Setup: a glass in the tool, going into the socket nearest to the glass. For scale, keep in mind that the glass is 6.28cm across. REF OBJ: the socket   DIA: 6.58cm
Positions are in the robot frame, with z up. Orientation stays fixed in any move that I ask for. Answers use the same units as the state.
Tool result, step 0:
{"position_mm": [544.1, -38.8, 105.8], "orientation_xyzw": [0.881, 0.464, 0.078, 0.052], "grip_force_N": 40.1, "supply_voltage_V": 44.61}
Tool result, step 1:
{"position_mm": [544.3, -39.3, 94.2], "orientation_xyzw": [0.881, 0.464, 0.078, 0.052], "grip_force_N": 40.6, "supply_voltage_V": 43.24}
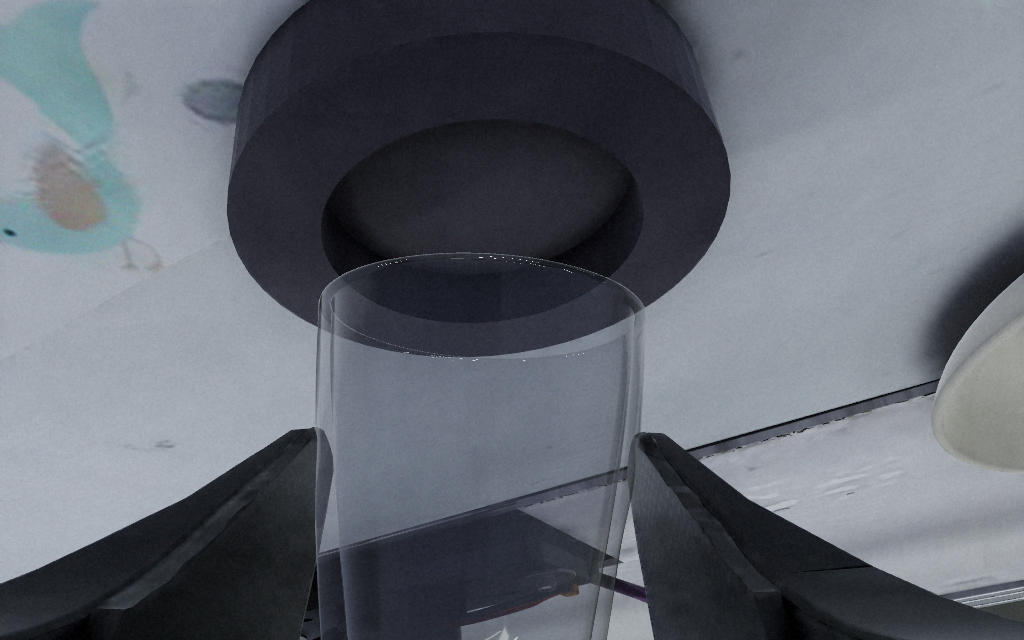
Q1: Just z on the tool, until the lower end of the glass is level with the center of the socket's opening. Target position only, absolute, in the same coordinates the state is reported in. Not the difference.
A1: [544.3, -39.3, 76.0]
